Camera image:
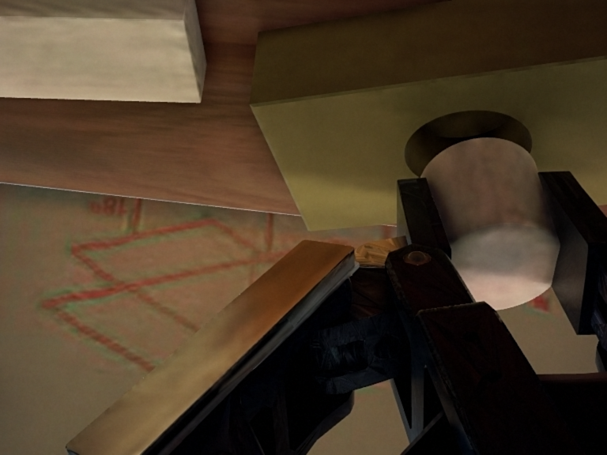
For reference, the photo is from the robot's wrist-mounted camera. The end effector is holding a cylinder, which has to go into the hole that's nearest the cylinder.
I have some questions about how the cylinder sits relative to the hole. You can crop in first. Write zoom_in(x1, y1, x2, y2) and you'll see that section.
zoom_in(297, 90, 607, 400)
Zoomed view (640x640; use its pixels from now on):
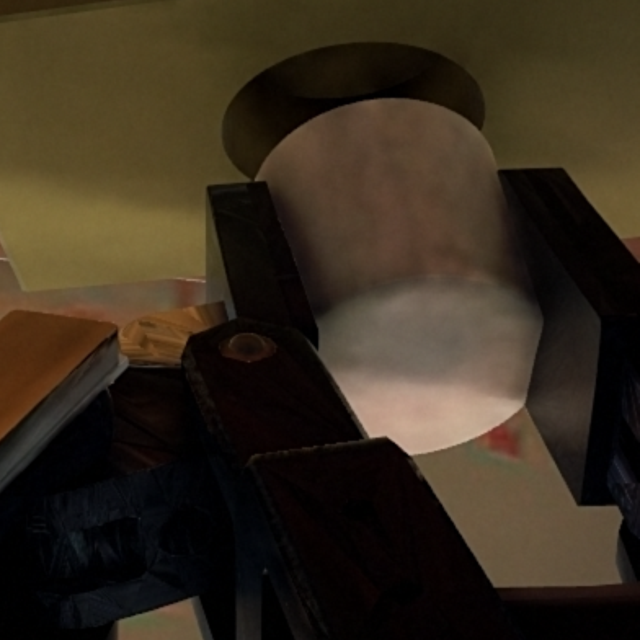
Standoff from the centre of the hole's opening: 10 mm
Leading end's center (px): [370, 191]

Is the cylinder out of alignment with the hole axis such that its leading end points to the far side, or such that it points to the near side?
Far side

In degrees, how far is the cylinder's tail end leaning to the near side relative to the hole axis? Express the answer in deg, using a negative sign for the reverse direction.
12.2

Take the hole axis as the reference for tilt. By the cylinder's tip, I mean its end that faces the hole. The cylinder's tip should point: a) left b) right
b

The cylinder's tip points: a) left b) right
a
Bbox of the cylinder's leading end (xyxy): [250, 95, 494, 276]
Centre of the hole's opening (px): [350, 127]
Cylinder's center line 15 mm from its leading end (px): [392, 279]

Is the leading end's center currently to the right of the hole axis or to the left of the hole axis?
Right

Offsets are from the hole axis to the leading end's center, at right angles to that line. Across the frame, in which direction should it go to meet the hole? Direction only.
left
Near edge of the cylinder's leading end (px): [359, 98]

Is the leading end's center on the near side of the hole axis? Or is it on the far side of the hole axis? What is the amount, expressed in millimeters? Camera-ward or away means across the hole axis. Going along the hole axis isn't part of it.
0 mm
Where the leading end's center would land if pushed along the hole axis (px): [364, 123]
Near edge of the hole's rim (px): [342, 42]
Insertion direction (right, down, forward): [0.05, -0.85, 0.53]
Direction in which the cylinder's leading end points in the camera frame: [0.01, -0.71, 0.71]
